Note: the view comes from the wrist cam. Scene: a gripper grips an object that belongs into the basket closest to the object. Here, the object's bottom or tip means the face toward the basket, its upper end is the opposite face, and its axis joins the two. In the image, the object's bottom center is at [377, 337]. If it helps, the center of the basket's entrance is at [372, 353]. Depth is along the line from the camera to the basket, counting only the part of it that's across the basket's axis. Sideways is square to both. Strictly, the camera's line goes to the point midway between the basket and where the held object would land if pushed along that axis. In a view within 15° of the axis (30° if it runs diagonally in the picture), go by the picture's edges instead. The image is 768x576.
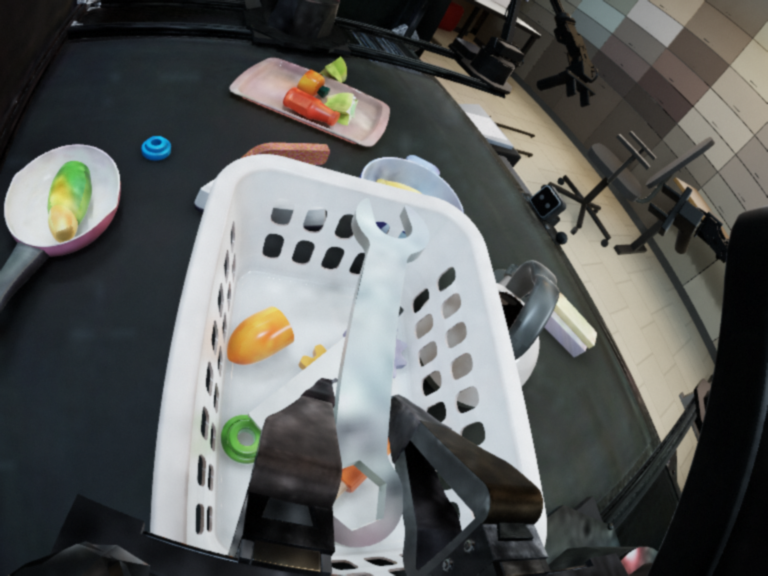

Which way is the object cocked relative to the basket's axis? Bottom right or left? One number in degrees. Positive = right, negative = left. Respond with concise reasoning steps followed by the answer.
Bottom at [377, 337]
10 mm back along its center line: [384, 327]
If it were straight, that would be at [385, 328]
The difference has a component of 1.6 px left
At about 2.25 px/mm, that's 1.6 / 2.25 = 0.7 mm
Its upper end leans asin(0.7 / 10) = 4° that way, so its bottom points right
Answer: 4
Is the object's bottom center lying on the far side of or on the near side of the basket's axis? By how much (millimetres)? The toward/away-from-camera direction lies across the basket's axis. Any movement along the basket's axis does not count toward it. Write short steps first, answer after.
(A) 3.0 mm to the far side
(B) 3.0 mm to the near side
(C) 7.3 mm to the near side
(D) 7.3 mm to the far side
Bottom at [377, 337], basket at [372, 353]
Gap along the axis ≈ 24.0 mm
Pushed straight in, it lands at [359, 357]
Its miss has a component of 11.8 px to the near side
Scale that way ≈ 1.62 px/mm
Offset = 11.8 / 1.62 = 7.3 mm
Answer: C
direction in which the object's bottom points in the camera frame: [-0.35, 0.58, 0.73]
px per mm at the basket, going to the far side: 1.6
